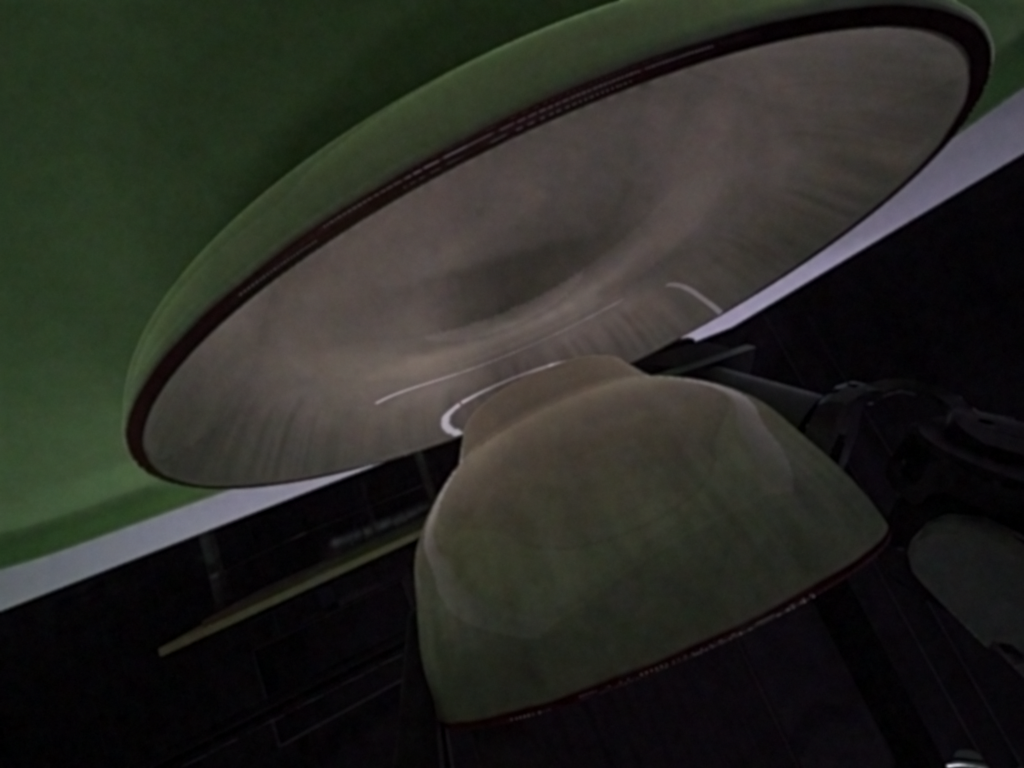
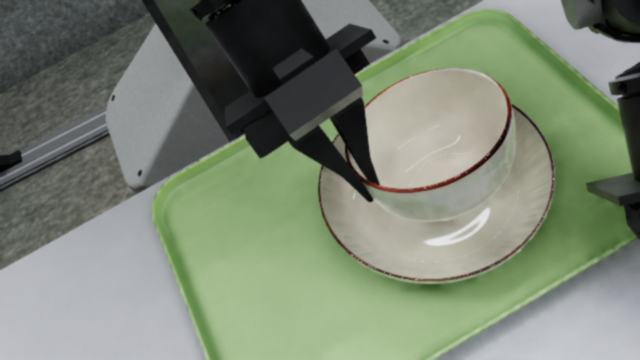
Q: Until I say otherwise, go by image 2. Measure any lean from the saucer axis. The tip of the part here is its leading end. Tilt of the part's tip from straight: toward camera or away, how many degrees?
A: Toward, 11°
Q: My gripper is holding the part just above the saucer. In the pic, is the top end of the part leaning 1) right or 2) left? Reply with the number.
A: 2
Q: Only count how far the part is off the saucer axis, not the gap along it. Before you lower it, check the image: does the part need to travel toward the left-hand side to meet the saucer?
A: Yes
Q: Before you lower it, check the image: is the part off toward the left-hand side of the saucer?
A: No
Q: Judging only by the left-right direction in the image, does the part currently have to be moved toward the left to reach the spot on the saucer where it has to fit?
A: Yes
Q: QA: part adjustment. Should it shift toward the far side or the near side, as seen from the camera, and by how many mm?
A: Far side, 22.4 mm
